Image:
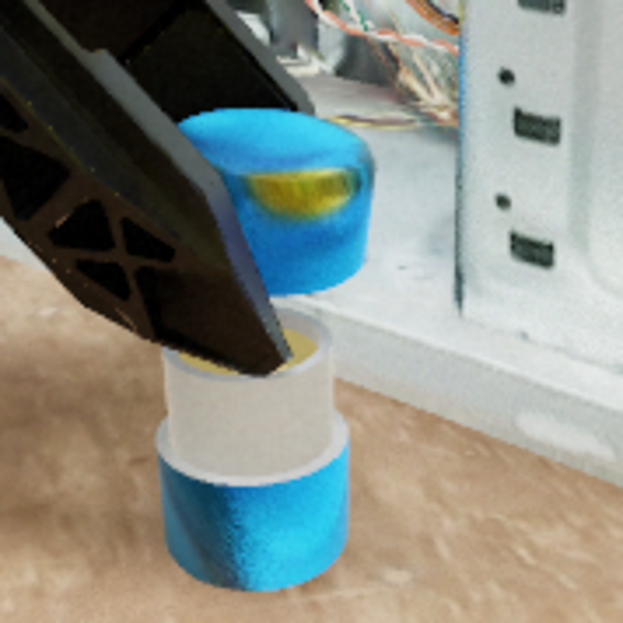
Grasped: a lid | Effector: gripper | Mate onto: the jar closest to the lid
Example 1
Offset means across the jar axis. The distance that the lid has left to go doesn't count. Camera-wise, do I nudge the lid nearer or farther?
nearer
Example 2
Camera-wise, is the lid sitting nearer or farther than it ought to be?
farther
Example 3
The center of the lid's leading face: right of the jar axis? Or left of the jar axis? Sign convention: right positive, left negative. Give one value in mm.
2.8
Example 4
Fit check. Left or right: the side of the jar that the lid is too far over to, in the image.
Right
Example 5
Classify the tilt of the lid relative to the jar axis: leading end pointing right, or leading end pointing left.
left
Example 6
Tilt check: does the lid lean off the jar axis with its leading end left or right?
left
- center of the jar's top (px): (247, 341)
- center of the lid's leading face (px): (261, 250)
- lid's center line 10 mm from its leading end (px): (266, 193)
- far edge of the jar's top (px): (246, 304)
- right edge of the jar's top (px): (333, 337)
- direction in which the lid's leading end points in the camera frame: [-0.09, 0.79, 0.61]
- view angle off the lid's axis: 65°
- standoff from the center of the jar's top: 11.7 mm
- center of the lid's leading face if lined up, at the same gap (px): (244, 273)
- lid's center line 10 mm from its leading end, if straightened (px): (258, 192)
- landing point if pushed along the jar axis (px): (263, 316)
